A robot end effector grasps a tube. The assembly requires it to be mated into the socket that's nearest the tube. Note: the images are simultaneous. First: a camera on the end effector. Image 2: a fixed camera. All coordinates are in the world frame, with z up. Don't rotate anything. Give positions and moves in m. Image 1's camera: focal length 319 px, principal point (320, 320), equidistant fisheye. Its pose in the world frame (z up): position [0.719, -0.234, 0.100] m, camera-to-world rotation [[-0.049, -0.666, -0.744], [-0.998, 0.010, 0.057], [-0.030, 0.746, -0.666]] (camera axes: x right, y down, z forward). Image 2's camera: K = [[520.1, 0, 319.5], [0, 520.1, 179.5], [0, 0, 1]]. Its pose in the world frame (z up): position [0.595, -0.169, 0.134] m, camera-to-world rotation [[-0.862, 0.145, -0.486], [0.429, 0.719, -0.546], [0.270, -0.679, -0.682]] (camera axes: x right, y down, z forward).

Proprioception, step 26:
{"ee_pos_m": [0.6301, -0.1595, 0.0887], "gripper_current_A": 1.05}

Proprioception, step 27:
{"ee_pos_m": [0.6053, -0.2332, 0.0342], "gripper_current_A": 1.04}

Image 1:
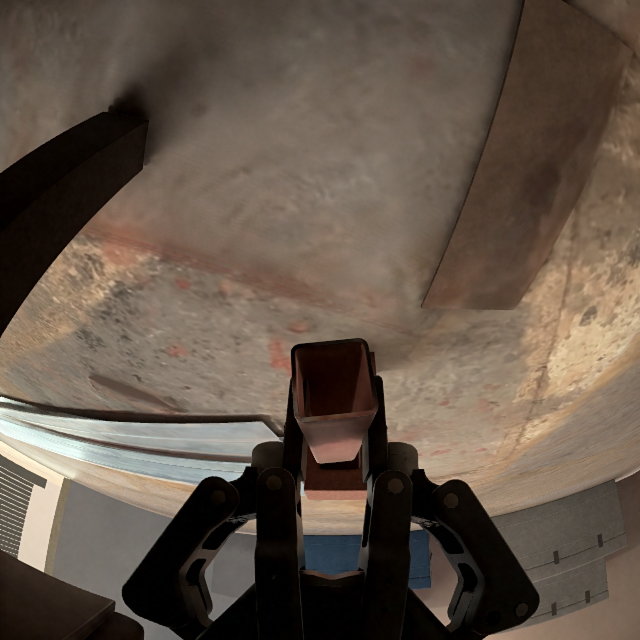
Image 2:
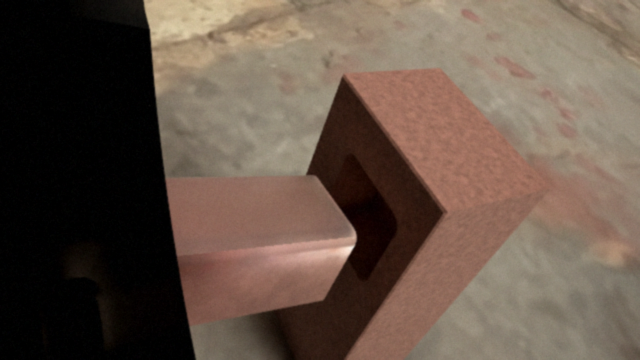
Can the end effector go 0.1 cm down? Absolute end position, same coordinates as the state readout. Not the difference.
[0.6053, -0.2332, 0.0332]
